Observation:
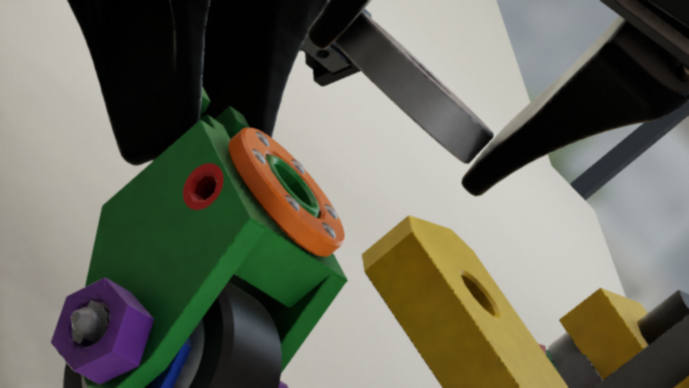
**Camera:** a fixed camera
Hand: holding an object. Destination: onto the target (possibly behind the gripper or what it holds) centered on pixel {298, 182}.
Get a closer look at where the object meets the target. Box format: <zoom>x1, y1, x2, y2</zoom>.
<zoom>140, 0, 480, 340</zoom>
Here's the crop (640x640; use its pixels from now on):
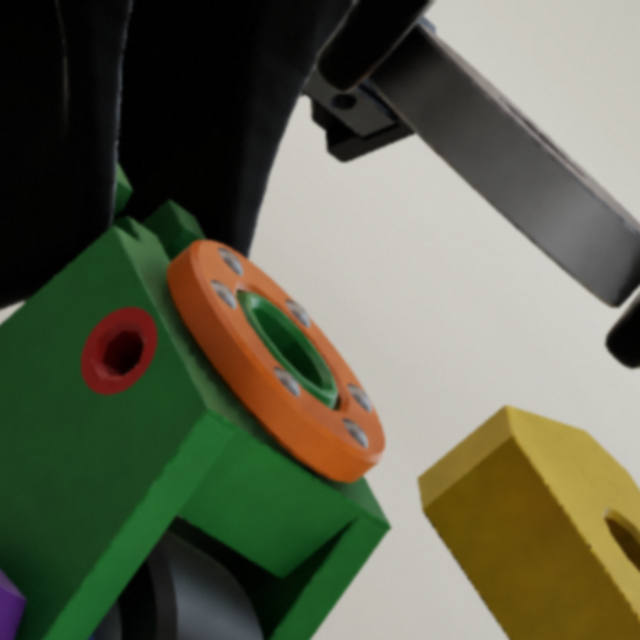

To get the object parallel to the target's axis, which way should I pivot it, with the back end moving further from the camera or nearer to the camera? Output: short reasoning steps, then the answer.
Leading end at (491, 194)
10 mm back along its center line: (540, 140)
If it were straight, that would be at (545, 147)
The difference has a component of 1.7 px further from the camera
At about 1.25 px/mm, that's 1.7 / 1.25 = 1.4 mm
Its back end leans asin(1.4 / 10) = 8° that way, so its leading end points nearer to the camera
=> Nearer

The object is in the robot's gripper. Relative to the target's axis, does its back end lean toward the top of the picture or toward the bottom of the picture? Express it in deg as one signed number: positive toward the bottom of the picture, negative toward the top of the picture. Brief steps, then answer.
Leading end at (491, 194)
10 mm back along its center line: (540, 140)
If it were straight, that would be at (545, 147)
The difference has a component of 8.5 px toward the top of the picture
At about 7.31 px/mm, that's 8.5 / 7.31 = 1.2 mm
Its back end leans asin(1.2 / 10) = 7° that way, so its leading end points toward the bottom of the picture
=> -7
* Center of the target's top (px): (297, 343)
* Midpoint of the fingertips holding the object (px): (503, 178)
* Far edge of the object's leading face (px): (499, 190)
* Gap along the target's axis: 34.7 mm
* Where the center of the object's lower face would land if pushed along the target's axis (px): (303, 353)
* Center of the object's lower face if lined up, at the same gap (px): (484, 183)
